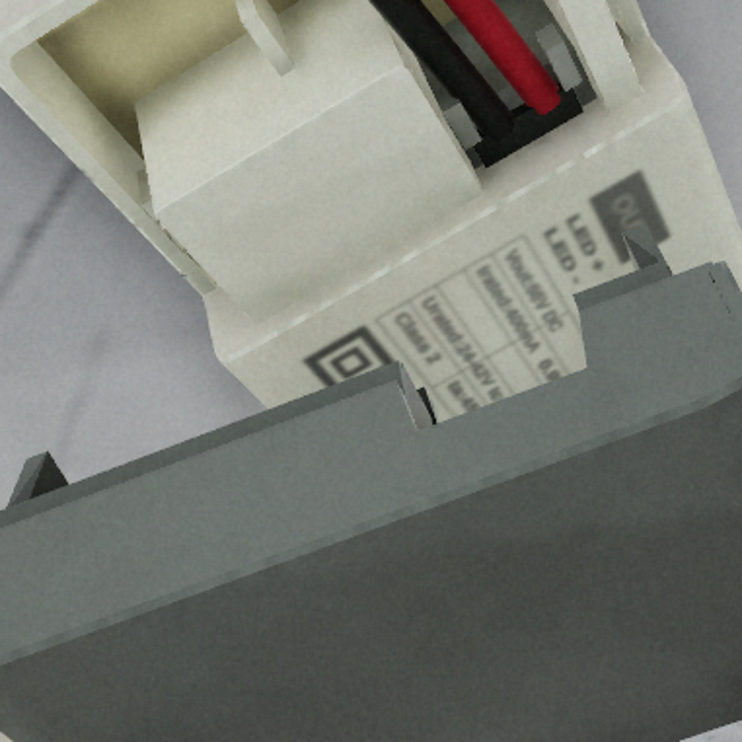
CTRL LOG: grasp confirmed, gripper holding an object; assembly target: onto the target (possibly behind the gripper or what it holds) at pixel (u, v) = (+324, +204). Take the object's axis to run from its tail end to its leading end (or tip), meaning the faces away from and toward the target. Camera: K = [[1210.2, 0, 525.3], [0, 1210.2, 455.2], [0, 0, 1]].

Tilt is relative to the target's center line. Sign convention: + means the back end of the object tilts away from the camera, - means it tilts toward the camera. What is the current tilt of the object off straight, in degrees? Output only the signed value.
-5
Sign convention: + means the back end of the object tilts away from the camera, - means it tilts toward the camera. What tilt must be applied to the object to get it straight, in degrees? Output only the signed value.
+5
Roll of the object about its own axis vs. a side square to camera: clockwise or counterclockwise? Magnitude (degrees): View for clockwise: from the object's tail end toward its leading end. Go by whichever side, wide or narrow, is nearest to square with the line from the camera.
15° counterclockwise
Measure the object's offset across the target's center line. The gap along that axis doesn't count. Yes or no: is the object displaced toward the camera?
No
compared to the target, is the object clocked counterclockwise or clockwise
clockwise
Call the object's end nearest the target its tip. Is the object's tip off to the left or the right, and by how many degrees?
The right, 6°
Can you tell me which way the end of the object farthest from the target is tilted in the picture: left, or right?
Left
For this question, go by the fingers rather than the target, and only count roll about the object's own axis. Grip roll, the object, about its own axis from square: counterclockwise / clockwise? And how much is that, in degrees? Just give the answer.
14° clockwise
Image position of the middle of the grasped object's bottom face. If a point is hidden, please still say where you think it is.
[402, 464]
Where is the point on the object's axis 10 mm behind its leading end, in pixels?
[423, 592]
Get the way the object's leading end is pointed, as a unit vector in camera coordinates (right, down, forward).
[-0.19, -0.69, 0.70]
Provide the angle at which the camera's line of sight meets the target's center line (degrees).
37
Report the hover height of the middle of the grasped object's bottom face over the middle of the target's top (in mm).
23
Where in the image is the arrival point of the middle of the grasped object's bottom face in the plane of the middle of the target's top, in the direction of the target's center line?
[326, 234]
